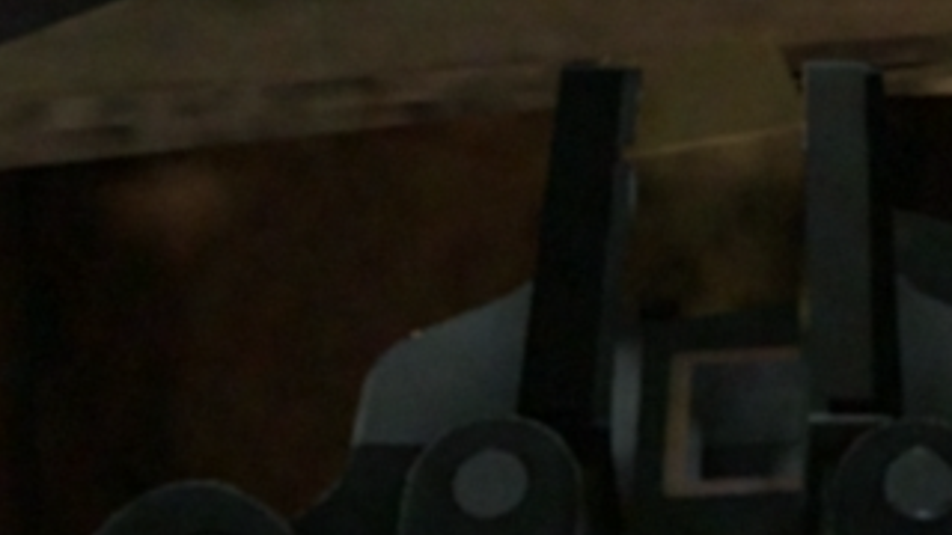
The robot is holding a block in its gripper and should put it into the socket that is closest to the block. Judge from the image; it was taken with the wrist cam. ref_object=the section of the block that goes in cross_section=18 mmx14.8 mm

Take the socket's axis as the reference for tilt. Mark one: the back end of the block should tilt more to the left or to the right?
left
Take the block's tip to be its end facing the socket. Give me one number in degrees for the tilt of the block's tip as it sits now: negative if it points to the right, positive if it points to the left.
+6°
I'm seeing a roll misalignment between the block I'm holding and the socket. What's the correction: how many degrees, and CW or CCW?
14° CW
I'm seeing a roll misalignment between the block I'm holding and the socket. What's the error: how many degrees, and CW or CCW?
14° CCW
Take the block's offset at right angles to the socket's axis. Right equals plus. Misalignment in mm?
-5.9 mm
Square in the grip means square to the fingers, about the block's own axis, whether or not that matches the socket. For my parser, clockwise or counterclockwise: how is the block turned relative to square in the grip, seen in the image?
counterclockwise
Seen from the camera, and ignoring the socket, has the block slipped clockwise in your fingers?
No
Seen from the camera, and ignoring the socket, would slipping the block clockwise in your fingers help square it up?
Yes
